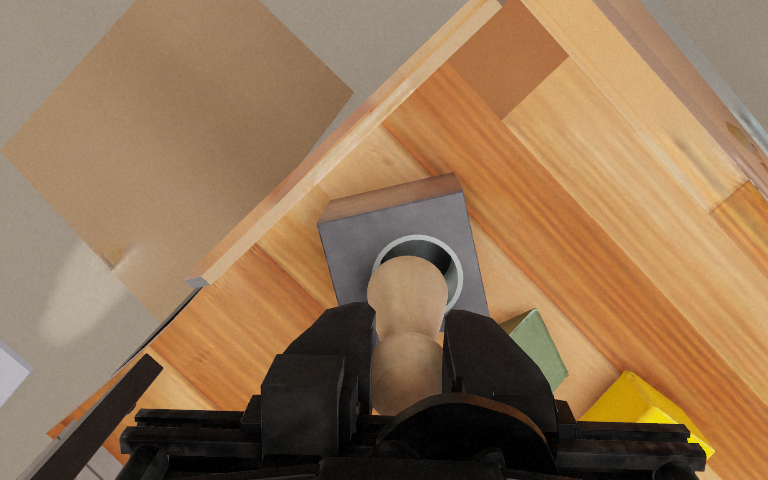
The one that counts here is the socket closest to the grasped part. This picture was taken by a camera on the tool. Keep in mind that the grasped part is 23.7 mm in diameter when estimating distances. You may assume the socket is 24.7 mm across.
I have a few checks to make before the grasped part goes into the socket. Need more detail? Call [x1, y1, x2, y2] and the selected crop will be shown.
[270, 140, 570, 440]
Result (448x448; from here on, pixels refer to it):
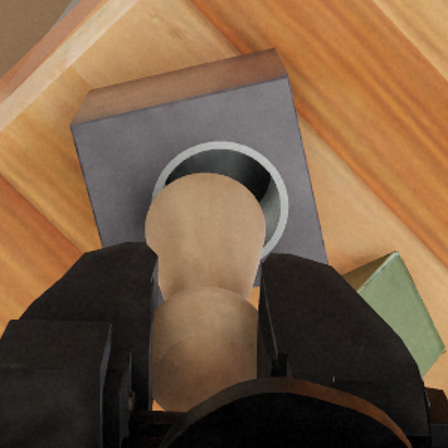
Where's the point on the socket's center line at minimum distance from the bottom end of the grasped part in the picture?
(220, 218)
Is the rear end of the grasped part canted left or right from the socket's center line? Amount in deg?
0 deg
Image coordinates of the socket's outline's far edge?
(222, 265)
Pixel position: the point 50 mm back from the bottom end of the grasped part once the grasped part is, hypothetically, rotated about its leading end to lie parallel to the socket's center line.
(207, 337)
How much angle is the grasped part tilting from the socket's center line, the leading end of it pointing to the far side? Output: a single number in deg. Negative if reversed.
-3
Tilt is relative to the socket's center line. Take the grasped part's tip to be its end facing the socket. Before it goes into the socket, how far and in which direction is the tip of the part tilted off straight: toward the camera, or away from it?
3° toward the camera
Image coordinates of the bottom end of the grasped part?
(205, 229)
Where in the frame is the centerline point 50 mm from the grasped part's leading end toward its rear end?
(206, 352)
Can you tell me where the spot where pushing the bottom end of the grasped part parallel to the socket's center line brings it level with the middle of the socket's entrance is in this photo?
(205, 219)
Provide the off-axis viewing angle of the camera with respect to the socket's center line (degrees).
17 deg
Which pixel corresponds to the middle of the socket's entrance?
(219, 207)
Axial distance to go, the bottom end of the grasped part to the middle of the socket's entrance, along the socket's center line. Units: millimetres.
7 mm
